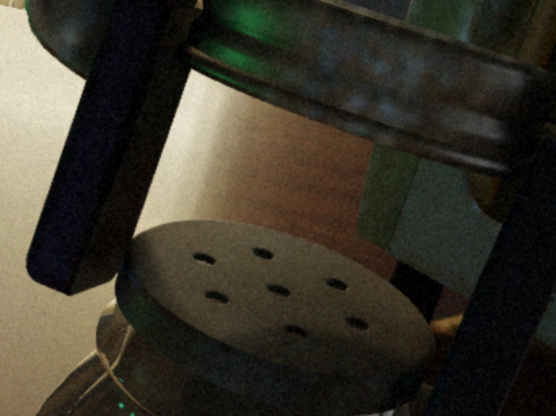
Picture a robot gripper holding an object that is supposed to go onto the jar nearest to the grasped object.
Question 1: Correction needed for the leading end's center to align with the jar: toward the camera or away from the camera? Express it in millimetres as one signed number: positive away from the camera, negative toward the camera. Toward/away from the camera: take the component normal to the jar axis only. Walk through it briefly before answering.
Leading end at (347, 113), jar at (281, 289)
Gap along the axis ≈ 23.7 mm
Pushed straight on, it lands at (290, 285)
Its miss has a component of 6.8 px away from the camera
Scale that way ≈ 2.97 px/mm
Offset = 6.8 / 2.97 = 2.3 mm
So: -2.3
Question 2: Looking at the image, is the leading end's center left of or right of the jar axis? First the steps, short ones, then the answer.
Leading end at (347, 113), jar at (281, 289)
Gap along the axis ≈ 23.7 mm
Pushed straight on, it lands at (290, 285)
Its miss has a component of 7.5 px right
Scale that way ≈ 7.97 px/mm
Offset = 7.5 / 7.97 = 0.9 mm
So: Right
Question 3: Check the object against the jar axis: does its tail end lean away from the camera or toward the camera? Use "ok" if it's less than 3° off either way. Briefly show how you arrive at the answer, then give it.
Leading end at (347, 113)
10 mm back along its center line: (377, 34)
If it were straight, that would be at (373, 35)
The difference has a component of 3.3 px away from the camera
At about 1.79 px/mm, that's 3.3 / 1.79 = 1.8 mm
Its tail end leans asin(1.8 / 10) = 10° that way, so its leading end points toward the camera
So: Away
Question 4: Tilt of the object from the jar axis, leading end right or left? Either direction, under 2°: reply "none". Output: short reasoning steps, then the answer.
Leading end at (347, 113)
10 mm back along its center line: (377, 34)
If it were straight, that would be at (373, 35)
The difference has a component of 4.0 px right
At about 8.57 px/mm, that's 4.0 / 8.57 = 0.5 mm
Its tail end leans asin(0.5 / 10) = 3° that way, so its leading end points left
So: Left
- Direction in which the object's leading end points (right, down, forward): [-0.30, 0.92, 0.26]
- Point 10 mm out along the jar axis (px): (304, 219)
